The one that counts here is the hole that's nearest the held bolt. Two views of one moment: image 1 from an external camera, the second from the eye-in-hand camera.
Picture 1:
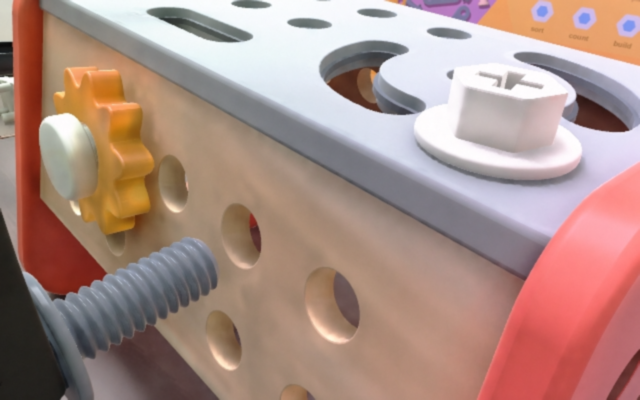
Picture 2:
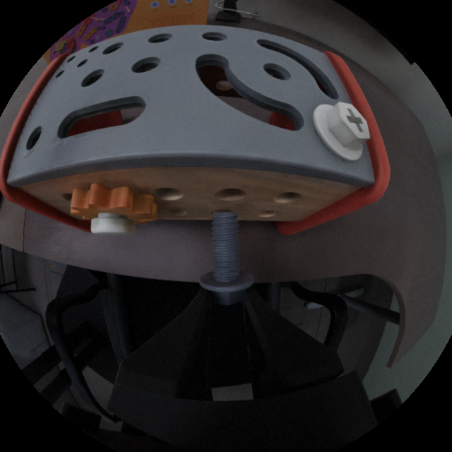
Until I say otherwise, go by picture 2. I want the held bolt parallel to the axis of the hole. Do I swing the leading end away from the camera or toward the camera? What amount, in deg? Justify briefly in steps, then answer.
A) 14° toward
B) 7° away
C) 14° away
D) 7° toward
If it were straight, the held bolt would be seen about 73° from end-on
It's seen about 87° from end-on
Its tail end leans 87 - 73 = 14° away from the camera, so its leading end points toward the camera
So: C

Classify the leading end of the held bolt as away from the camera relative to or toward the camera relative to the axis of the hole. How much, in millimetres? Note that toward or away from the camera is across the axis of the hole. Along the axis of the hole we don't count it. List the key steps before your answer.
Picture 2: leading end at (225, 212), hole at (230, 195)
Picture 1: leading end at (206, 261), hole at (240, 236)
Let g be the gap along the axis, d the offset away from picture 2's camera, and s the offset to the right in picture 2
s ≈ -2.9 mm
In picture 2 it looks 10.1 mm out along the axis: 0.92 g + 0.39 d + 0.01 s = 10.1
In picture 1 it looks 4.4 mm across the axis (down is positive): 0.9 d + 0.44 s = 4.4
Solving: g = 8.3 mm, d = 6.3 mm
So: 6.3 mm away

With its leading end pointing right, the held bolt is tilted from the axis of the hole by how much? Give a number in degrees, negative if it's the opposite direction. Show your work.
Leading end at (225, 212)
50 mm back along its center line: (227, 294)
If it were straight, that would be at (228, 301)
The difference has a component of 0.7 px left
At about 1.72 px/mm, that's 0.7 / 1.72 = 0.4 mm
Its tail end leans asin(0.4 / 50) = 0° that way
So: 0

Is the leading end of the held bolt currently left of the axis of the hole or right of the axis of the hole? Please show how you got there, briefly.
Leading end at (225, 212), hole at (230, 195)
Gap along the axis ≈ 8.4 mm
Pushed straight in, it lands at (225, 199)
Its miss has a component of 5.0 px left
Scale that way ≈ 1.74 px/mm
Offset = 5.0 / 1.74 = 2.9 mm
So: Left

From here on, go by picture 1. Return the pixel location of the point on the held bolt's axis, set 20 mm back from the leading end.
(135, 297)

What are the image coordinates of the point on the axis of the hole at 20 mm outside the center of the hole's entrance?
(172, 251)

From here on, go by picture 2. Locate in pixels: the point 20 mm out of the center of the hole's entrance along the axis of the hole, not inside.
(231, 230)

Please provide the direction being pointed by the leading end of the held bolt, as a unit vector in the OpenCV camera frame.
[-0.02, -1.00, -0.03]

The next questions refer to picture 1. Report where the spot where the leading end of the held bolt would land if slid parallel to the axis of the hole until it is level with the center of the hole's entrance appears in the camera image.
(232, 254)

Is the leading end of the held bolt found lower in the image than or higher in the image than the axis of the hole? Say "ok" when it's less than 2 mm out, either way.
Lower

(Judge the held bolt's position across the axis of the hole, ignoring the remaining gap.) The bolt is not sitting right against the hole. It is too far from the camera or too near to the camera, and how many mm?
Too far from the camera, by 5.4 mm.

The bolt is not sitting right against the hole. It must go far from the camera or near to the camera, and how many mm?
Near to the camera, by 5.4 mm.
